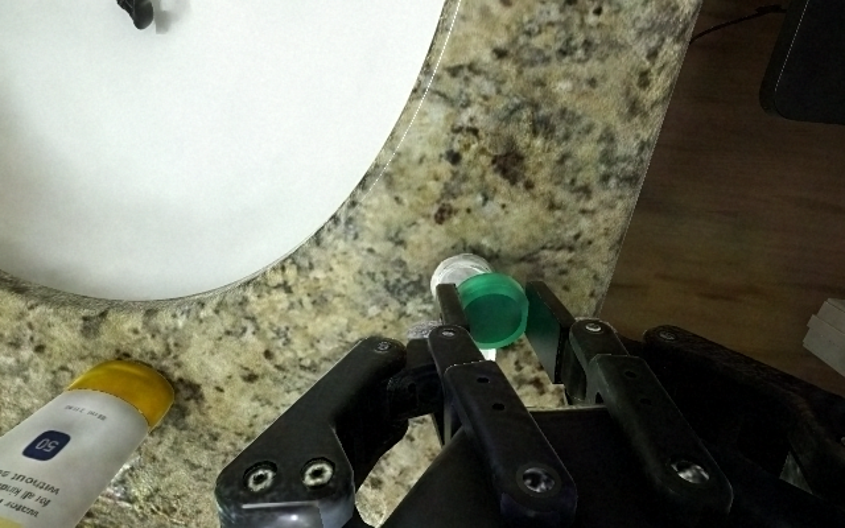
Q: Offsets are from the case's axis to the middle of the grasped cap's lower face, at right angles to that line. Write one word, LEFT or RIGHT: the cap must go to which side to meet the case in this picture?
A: LEFT

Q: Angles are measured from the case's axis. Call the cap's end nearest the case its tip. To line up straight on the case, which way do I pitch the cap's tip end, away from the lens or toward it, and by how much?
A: Away from the lens, 8.4°

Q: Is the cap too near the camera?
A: Yes
